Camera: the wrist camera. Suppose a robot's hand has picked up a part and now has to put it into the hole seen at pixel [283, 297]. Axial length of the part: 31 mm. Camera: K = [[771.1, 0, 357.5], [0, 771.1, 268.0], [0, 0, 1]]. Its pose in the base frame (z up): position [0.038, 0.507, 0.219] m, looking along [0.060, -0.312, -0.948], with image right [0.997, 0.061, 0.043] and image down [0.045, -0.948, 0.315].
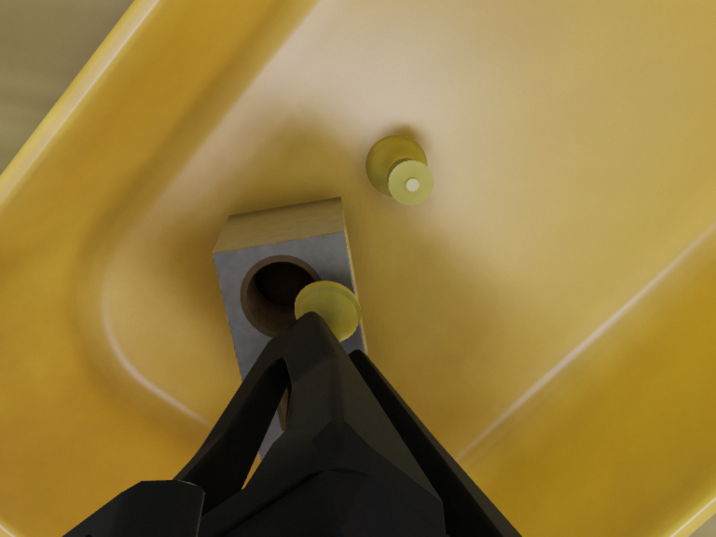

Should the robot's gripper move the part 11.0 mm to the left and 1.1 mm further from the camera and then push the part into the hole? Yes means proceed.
No. Tilt the part's rear end 4° to the right and 20° nearer to the camera, pivoting on its leading end. Then make that move, and push it straight in.
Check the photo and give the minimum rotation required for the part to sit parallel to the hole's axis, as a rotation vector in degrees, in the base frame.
[-19, 5, 0]
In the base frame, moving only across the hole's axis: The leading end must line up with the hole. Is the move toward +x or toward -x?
-x
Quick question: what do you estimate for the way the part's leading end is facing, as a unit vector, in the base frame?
[0.08, 0.33, -0.94]
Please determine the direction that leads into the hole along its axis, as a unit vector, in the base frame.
[0.00, 0.00, -1.00]
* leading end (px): (328, 307)
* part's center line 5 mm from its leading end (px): (326, 321)
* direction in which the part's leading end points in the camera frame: [0.06, -0.61, 0.79]
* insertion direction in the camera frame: [-0.04, -0.32, 0.95]
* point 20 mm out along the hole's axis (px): (278, 329)
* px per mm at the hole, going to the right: 4.1
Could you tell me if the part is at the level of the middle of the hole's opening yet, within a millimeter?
no
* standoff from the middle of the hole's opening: 7.6 mm
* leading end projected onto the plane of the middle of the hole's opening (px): (327, 296)
